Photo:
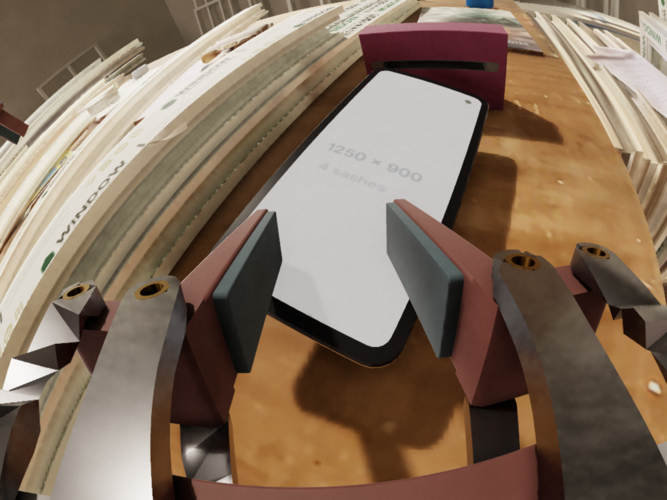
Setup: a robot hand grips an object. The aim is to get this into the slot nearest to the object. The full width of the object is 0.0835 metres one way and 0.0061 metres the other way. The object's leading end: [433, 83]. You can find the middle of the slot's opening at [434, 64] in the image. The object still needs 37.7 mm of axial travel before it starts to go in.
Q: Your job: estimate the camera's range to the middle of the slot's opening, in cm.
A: 26.1 cm
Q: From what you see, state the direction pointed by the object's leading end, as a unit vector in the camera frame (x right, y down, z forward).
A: [0.48, -0.77, 0.42]
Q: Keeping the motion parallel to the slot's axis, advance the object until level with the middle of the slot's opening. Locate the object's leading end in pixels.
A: [434, 64]
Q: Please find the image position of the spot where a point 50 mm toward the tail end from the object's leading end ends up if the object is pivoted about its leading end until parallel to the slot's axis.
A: [430, 119]
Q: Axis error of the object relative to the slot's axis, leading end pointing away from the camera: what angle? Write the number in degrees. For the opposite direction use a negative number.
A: -0.7
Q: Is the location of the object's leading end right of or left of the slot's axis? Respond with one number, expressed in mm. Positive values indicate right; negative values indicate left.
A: -0.3
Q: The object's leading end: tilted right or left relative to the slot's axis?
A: right
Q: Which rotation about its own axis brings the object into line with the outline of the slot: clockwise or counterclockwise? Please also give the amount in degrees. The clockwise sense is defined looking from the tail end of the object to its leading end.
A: counterclockwise, 12.9°
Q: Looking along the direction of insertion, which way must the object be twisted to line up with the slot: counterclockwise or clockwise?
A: counterclockwise
